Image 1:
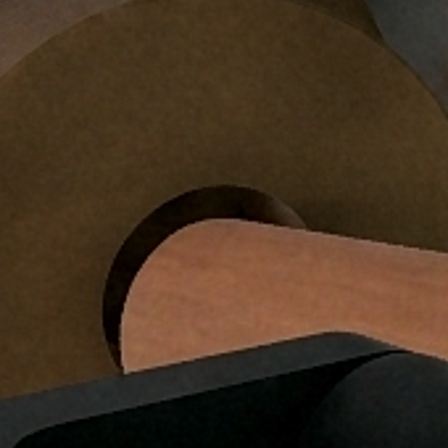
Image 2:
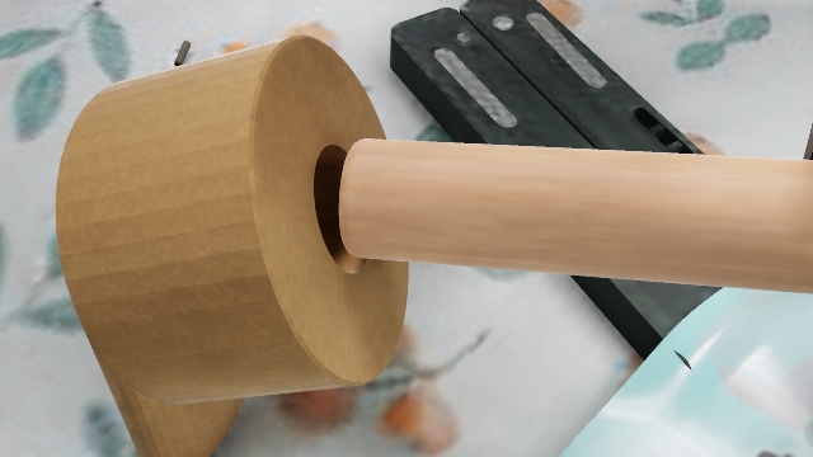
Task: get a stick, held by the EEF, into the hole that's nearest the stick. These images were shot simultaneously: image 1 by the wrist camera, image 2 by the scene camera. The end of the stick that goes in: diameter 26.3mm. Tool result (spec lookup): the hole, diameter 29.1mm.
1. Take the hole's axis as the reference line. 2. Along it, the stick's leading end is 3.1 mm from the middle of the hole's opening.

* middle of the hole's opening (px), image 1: (217, 300)
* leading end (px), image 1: (203, 322)
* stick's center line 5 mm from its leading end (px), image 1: (226, 328)
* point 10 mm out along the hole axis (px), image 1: (244, 322)
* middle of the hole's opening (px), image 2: (344, 208)
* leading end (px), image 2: (350, 197)
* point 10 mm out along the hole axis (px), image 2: (385, 201)
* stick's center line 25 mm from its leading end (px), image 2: (464, 204)
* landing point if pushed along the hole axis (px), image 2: (337, 199)
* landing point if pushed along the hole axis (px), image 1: (195, 315)
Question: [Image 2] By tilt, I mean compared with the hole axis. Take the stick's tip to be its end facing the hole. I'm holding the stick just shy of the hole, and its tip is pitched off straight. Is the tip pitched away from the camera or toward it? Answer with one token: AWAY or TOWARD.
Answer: TOWARD
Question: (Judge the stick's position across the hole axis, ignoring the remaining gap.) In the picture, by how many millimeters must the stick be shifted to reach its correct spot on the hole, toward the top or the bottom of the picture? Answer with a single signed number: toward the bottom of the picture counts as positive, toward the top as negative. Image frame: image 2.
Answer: +2.2 mm
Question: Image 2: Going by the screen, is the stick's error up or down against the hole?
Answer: The error is up on the screen.
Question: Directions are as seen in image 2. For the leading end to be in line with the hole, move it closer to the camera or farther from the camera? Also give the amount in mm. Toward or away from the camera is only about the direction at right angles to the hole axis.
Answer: 2.5 mm farther
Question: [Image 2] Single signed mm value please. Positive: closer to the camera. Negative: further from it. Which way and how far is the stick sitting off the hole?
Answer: 2.5
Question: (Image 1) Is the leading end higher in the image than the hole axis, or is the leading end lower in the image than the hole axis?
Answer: lower
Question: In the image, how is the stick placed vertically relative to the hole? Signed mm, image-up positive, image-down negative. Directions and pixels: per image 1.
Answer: -1.6 mm
